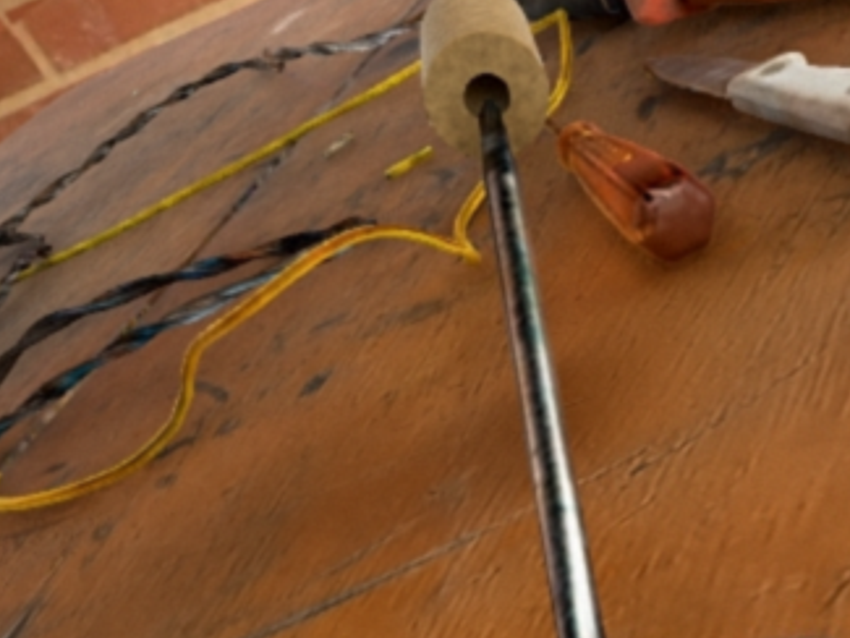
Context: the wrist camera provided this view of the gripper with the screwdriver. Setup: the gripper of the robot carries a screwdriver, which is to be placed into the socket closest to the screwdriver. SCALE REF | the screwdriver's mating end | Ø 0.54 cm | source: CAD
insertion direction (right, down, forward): [-0.15, -0.54, 0.83]
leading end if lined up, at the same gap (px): (487, 99)

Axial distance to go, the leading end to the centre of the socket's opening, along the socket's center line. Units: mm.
Hard to tell when looking along the axis: about 0 to 16 mm. A side view would help.

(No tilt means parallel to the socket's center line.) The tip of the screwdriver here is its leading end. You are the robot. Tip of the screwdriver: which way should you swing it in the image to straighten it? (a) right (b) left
a

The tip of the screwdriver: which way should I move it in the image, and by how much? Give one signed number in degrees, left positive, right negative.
-2.1°
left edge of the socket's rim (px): (463, 98)
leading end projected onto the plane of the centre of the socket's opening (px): (488, 98)
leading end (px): (488, 101)

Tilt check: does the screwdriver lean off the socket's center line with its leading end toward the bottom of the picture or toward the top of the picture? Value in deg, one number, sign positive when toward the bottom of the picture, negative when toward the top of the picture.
-22.2

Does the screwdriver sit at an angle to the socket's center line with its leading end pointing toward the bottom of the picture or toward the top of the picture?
up
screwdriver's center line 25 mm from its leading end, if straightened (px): (498, 147)
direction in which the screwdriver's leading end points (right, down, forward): [-0.17, -0.81, 0.56]
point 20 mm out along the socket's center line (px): (494, 133)
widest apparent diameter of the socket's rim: 48 px
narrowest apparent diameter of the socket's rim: 47 px
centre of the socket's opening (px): (487, 97)
